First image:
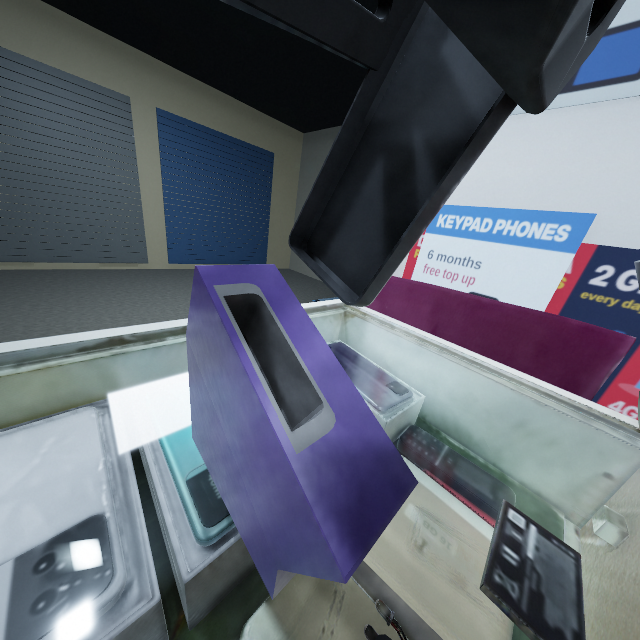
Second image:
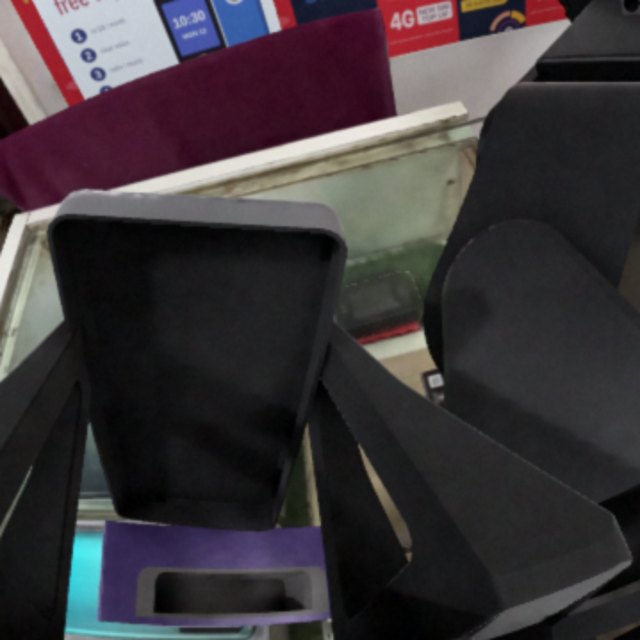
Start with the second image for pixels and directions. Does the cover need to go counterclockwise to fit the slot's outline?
Yes
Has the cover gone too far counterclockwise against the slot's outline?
No
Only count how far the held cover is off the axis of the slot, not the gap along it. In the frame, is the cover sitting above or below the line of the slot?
Above
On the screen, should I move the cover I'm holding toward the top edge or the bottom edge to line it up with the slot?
bottom
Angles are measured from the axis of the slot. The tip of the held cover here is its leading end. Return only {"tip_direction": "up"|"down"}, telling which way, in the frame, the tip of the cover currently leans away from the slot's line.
{"tip_direction": "down"}
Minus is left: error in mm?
-16.2 mm
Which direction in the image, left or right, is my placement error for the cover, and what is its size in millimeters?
Left, 16.2 mm
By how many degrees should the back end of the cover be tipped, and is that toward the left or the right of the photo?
9.9°, toward the right.
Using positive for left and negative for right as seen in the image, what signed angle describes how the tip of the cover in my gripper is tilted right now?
-9.9°
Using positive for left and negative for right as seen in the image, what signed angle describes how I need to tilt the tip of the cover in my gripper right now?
9.9°
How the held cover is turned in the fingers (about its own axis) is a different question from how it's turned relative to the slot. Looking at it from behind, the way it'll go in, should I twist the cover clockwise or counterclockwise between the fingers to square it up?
counterclockwise
